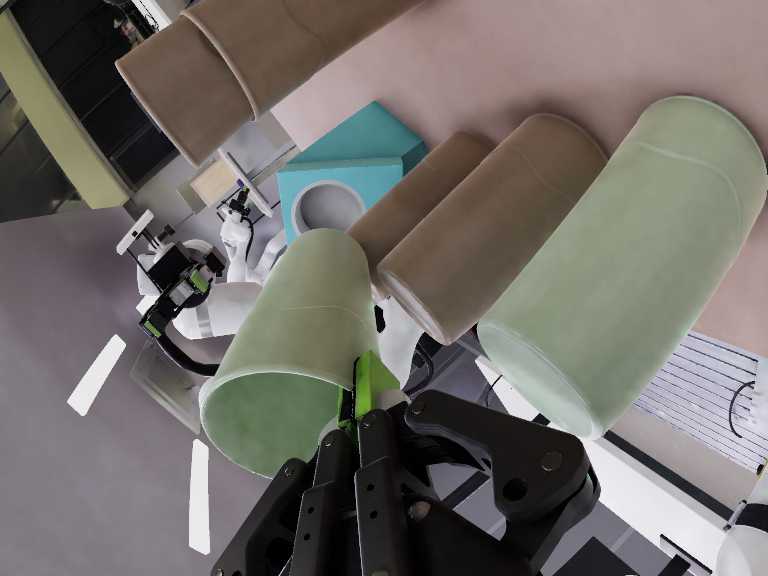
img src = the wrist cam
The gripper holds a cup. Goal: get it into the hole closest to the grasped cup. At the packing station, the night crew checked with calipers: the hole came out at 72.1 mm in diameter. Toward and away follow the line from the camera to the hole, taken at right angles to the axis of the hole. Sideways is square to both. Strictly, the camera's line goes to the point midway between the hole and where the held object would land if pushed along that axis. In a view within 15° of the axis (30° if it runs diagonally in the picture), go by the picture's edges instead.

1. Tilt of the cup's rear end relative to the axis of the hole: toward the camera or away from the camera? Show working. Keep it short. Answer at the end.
Leading end at [325, 266]
50 mm back along its center line: [318, 302]
If it were straight, that would be at [316, 299]
The difference has a component of 2.1 px away from the camera
At about 1.26 px/mm, that's 2.1 / 1.26 = 1.7 mm
Its rear end leans asin(1.7 / 50) = 2° that way, so its leading end points toward the camera
Answer: Away
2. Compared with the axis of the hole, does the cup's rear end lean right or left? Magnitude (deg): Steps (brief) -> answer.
Leading end at [325, 266]
50 mm back along its center line: [318, 302]
If it were straight, that would be at [316, 299]
The difference has a component of 2.5 px right
At about 1.49 px/mm, that's 2.5 / 1.49 = 1.7 mm
Its rear end leans asin(1.7 / 50) = 2° that way, so its leading end points left
Answer: Right, 2 degrees
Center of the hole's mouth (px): [328, 217]
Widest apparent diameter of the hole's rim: 68 px
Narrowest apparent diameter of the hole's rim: 63 px
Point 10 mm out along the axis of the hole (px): [327, 220]
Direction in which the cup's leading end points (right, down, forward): [-0.03, -0.53, 0.85]
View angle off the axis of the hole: 20 degrees
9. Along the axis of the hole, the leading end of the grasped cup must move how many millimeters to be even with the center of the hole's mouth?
Hard to tell from this far: about 94 to 136 mm. A closer look would settle it.
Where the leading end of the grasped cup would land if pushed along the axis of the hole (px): [339, 217]
